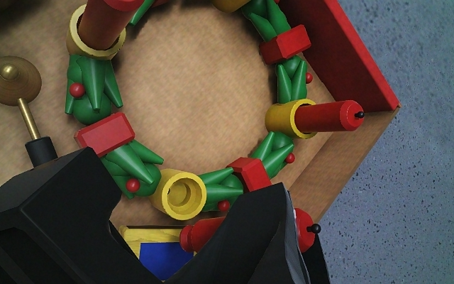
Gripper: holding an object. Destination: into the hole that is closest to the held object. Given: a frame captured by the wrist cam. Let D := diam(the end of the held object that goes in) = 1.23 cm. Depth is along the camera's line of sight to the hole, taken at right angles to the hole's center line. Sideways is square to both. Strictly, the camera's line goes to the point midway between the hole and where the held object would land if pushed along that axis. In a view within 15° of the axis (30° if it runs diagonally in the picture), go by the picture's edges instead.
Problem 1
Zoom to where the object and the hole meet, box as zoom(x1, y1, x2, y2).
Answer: zoom(90, 114, 260, 284)
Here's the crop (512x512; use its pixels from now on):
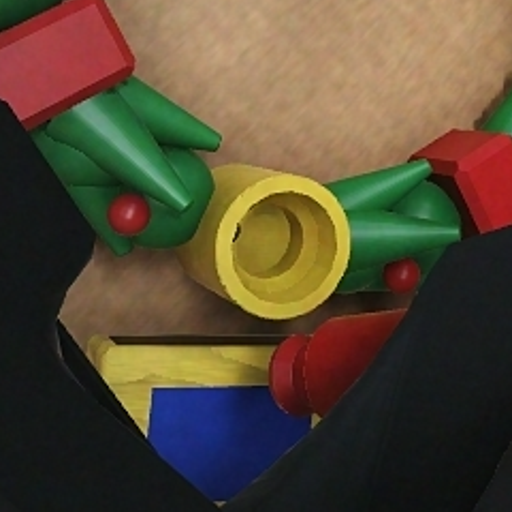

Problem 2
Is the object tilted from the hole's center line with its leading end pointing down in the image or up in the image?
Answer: Down
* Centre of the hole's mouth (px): (285, 247)
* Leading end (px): (293, 376)
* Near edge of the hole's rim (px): (239, 222)
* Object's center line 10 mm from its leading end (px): (341, 372)
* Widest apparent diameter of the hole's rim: 114 px
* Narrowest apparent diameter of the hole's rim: 103 px
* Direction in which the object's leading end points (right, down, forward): [-0.78, 0.22, 0.59]
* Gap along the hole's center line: 13.6 mm
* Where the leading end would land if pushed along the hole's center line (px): (263, 356)
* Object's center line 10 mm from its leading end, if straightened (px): (318, 392)
